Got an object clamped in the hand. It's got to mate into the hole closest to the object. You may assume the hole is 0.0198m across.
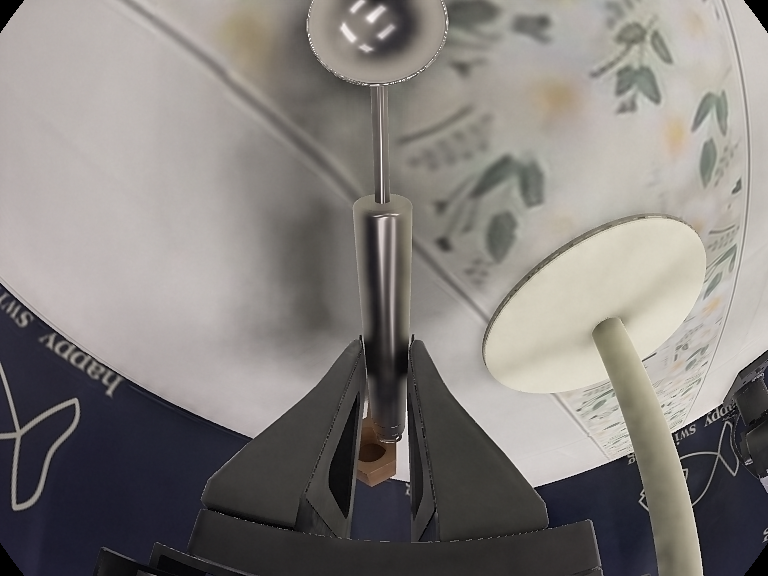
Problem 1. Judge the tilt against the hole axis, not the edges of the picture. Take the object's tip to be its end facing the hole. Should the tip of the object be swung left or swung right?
It should be swung right.
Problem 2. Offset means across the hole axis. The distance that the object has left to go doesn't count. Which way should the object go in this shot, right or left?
It should go left.
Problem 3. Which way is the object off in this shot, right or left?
It's off to the right.
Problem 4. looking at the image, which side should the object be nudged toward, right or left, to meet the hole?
left
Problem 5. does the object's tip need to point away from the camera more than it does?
yes
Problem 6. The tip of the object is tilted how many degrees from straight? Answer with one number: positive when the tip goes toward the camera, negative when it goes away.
+10°
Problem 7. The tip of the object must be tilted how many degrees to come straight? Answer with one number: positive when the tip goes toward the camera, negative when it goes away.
-10°
